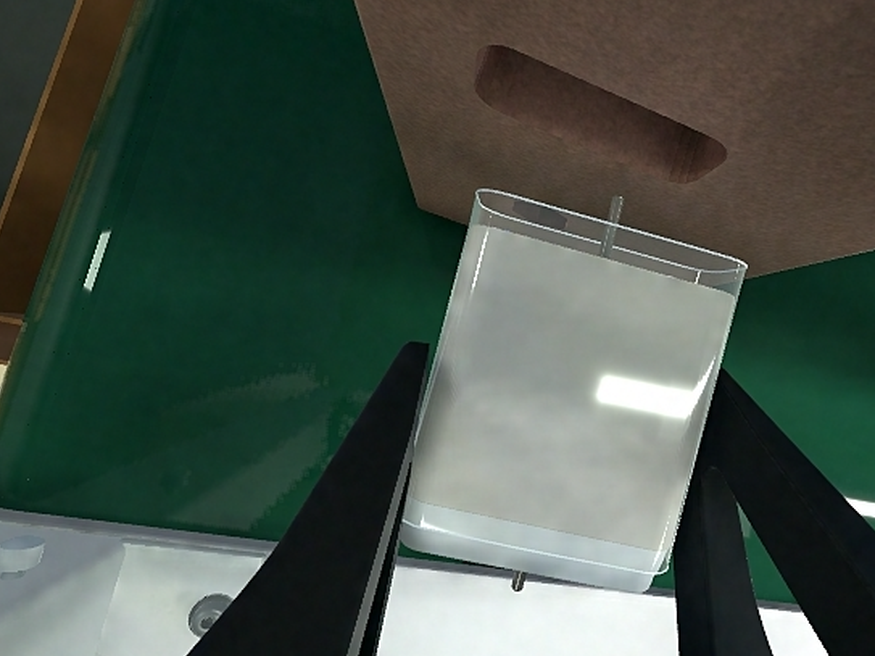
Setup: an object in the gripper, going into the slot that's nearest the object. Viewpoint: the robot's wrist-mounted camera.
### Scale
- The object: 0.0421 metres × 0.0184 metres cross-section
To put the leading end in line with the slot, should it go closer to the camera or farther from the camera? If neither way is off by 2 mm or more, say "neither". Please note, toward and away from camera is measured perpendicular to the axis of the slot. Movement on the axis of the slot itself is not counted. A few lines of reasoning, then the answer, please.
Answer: Leading end at (619, 196), slot at (598, 124)
Gap along the axis ≈ 12.3 mm
Pushed straight in, it lands at (640, 126)
Its miss has a component of 10.2 px closer to the camera
Scale that way ≈ 3.31 px/mm
Offset = 10.2 / 3.31 = 3.1 mm
Final answer: Farther
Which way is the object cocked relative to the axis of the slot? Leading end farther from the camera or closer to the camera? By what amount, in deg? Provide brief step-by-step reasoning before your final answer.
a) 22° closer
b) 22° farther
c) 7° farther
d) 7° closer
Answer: If it were straight, the object would be seen about 68° from end-on
It's seen about 75° from end-on
Its tail end leans 75 - 68 = 7° farther from the camera, so its leading end points closer to the camera
Final answer: d
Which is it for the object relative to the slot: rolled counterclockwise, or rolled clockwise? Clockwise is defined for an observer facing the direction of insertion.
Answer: Counterclockwise
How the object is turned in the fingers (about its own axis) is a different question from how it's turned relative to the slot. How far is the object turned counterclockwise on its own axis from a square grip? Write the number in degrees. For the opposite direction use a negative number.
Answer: 8
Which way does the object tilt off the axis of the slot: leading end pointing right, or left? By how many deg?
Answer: Left, 2°
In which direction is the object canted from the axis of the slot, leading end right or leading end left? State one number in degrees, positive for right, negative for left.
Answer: -2
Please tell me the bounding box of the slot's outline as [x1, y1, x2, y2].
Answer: [474, 45, 726, 183]
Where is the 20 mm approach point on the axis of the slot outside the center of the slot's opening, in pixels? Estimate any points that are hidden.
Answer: (564, 235)
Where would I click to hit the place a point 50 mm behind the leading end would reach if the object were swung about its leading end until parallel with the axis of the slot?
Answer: (523, 515)
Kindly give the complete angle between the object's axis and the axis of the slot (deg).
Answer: 8°
